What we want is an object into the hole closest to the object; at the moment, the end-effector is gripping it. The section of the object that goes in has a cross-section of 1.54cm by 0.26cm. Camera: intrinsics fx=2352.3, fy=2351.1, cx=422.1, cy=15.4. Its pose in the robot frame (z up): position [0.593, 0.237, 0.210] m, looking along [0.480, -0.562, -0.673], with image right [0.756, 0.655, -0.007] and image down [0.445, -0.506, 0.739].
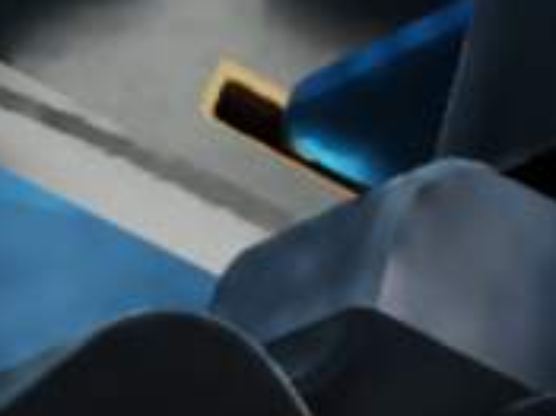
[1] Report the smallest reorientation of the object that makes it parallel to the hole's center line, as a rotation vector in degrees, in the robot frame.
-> [14, 2, -3]

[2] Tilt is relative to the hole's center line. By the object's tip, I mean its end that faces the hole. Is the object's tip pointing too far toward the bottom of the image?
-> Yes

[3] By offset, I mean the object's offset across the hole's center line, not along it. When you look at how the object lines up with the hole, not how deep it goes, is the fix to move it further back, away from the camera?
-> Yes

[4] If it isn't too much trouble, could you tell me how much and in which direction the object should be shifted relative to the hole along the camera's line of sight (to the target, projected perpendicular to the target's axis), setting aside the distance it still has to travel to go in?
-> 5 mm away from the camera

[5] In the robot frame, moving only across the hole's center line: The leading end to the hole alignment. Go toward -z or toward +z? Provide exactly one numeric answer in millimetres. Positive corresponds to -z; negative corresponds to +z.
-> +3

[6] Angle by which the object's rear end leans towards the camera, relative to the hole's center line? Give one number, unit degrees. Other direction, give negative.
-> -3

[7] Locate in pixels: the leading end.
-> [338, 157]

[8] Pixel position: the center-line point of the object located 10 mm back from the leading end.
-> [415, 120]

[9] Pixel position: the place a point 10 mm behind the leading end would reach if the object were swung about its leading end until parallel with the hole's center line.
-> [414, 154]

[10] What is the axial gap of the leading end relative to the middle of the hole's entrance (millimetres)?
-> 13

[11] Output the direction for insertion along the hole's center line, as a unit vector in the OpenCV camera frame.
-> [-0.56, 0.07, 0.82]

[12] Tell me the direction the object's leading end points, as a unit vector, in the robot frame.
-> [0.07, -0.96, -0.28]

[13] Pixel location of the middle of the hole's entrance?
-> [306, 137]

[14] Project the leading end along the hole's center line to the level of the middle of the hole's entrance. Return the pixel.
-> [251, 160]

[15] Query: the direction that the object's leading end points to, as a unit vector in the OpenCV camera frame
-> [-0.57, 0.31, 0.76]

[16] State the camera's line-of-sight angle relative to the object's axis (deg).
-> 37
